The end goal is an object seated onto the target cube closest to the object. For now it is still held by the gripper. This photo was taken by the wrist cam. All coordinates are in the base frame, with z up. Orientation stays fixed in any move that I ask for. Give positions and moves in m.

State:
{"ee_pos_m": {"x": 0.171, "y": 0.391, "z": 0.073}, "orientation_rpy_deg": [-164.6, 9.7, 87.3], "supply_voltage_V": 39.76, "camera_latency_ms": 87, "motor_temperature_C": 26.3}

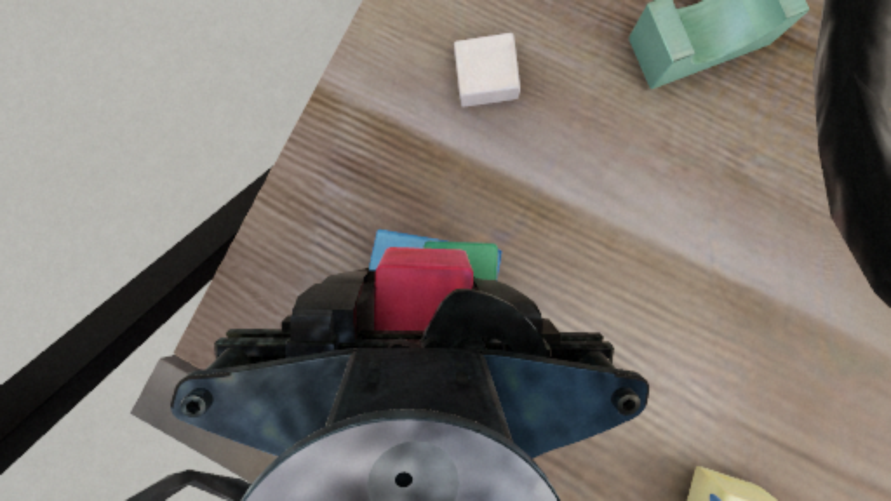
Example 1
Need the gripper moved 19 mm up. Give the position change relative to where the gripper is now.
{"x": 0.000, "y": 0.000, "z": 0.019}

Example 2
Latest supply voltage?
39.76 V
